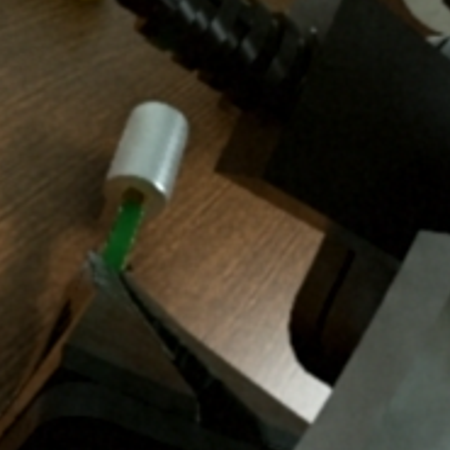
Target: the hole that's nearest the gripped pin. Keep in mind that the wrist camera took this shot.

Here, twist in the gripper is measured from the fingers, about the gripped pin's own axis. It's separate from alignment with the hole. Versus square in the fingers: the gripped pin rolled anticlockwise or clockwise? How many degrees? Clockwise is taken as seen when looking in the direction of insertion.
Can't tell exactly from this view: probably between 6 degrees anticlockwise and 48 degrees anticlockwise. I'd look again from closer, or from another side.

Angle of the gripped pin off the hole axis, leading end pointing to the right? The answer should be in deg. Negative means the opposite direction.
+2

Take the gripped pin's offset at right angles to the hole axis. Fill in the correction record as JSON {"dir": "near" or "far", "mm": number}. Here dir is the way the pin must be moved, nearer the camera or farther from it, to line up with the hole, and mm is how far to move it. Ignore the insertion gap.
{"dir": "near", "mm": 3}

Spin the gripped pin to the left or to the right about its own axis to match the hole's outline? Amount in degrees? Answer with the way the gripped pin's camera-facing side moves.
Unclear from this view: probably between 8 degrees left and 34 degrees right. A closer look or another angle would help.

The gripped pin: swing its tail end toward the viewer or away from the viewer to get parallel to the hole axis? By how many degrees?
Toward, 5 degrees

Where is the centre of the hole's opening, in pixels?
[134, 197]

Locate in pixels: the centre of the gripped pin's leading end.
[133, 205]

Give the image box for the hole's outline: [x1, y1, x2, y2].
[118, 185, 151, 208]

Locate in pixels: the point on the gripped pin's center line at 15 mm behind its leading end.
[116, 249]

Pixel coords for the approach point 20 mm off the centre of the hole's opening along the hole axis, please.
[115, 255]

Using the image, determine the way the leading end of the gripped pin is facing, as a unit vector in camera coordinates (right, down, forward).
[0.29, -0.74, 0.61]

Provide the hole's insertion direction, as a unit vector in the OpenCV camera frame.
[0.25, -0.69, 0.68]

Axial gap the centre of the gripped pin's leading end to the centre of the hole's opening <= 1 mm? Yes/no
Yes

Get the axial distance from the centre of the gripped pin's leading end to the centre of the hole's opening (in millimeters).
0 mm

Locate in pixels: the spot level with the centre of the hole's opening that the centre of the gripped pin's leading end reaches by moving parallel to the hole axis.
[133, 204]
